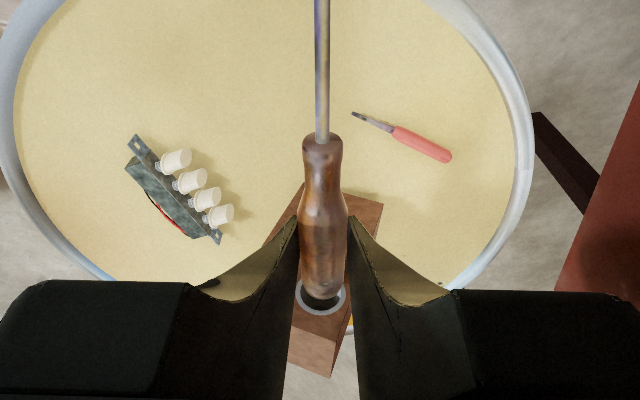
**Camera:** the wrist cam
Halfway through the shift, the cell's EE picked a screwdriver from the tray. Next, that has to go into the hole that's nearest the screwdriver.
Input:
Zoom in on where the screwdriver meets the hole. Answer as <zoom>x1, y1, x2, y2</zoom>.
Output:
<zoom>230, 120, 460, 350</zoom>
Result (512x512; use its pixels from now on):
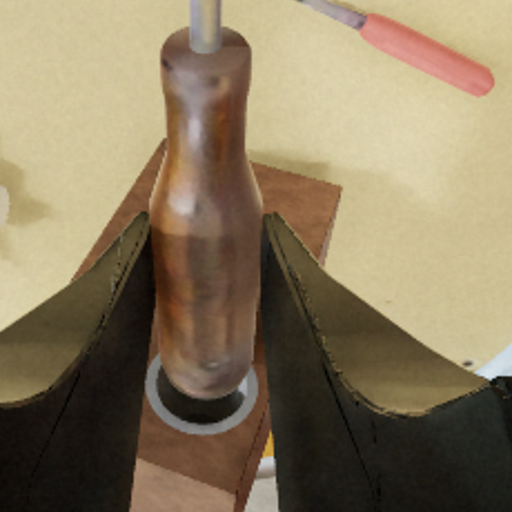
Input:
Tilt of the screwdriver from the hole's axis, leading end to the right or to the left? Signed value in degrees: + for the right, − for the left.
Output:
3
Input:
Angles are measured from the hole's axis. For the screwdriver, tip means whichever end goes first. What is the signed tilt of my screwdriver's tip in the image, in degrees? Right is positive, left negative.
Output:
3°
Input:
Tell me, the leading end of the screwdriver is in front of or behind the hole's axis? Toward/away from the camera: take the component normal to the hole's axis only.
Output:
In front
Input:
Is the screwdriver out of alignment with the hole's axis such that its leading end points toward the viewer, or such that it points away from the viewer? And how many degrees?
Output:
0°
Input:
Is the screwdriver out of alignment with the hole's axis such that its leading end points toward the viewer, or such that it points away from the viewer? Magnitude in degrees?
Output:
0°
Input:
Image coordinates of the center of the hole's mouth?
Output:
(201,383)
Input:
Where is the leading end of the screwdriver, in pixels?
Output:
(206,367)
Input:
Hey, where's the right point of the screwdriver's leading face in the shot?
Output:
(246,370)
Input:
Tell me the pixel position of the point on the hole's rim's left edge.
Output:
(156,379)
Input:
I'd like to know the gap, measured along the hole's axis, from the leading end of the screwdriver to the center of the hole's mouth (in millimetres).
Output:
9.7
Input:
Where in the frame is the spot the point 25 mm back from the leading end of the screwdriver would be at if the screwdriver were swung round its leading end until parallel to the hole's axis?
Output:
(212,297)
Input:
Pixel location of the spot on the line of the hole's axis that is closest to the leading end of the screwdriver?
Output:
(203,359)
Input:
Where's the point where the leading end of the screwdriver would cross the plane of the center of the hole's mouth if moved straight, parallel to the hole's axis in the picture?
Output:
(204,391)
